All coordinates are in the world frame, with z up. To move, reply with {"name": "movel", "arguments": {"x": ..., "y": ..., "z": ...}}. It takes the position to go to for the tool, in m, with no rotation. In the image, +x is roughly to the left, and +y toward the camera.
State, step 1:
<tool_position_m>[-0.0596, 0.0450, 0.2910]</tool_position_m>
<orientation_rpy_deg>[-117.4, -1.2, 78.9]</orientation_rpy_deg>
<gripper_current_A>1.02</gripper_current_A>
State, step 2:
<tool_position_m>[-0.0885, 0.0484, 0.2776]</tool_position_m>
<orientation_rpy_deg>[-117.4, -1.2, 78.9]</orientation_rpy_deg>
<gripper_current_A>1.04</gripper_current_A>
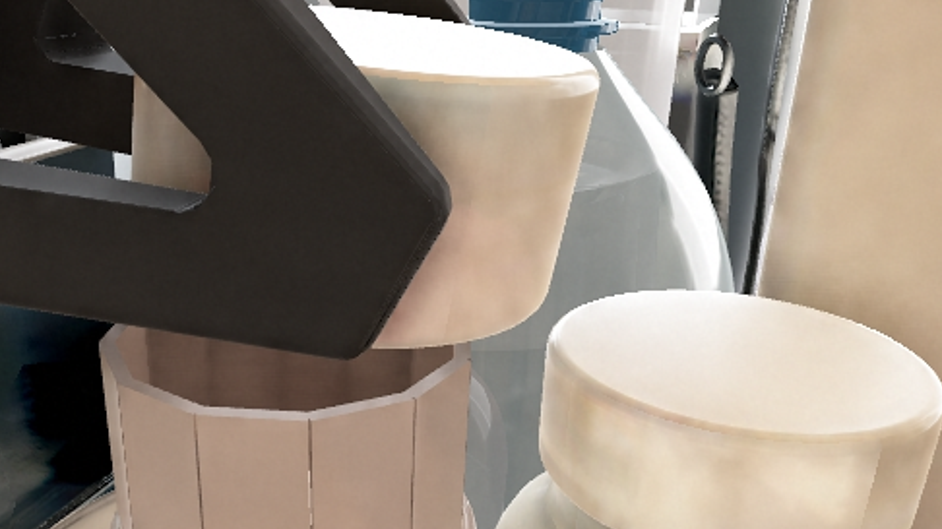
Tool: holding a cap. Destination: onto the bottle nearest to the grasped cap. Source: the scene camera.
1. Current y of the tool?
0.0484 m
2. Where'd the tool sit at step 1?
[-0.0596, 0.0450, 0.2910]
